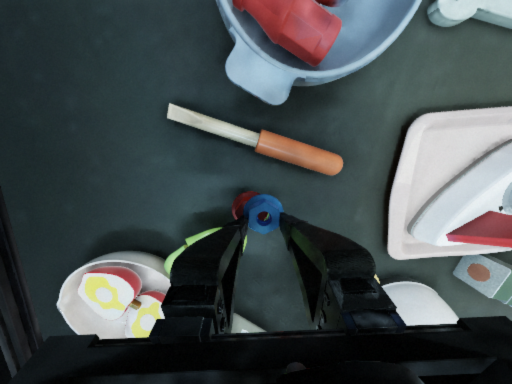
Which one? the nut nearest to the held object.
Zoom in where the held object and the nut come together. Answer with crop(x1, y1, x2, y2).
crop(230, 170, 330, 270)
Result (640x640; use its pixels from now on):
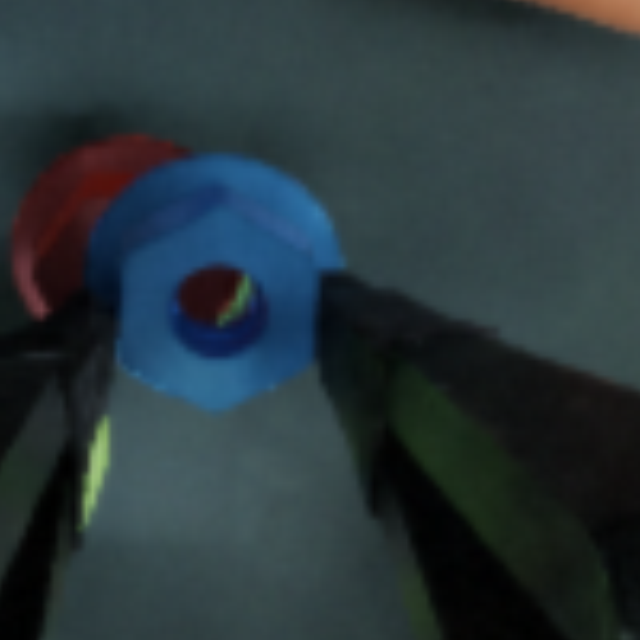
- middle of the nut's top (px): x=131, y=283
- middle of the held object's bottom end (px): x=212, y=276
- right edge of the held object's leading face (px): x=340, y=260
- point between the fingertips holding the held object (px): x=213, y=302
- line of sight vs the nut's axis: 23°
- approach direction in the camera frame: [-0.05, -0.28, 0.96]
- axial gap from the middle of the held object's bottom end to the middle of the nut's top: 0.0014 m
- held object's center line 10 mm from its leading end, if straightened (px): x=219, y=308
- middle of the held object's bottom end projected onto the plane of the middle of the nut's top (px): x=211, y=272

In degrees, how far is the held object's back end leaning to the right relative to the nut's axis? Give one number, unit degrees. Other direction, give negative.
-2

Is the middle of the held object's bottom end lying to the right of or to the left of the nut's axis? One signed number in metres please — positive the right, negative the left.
0.0109
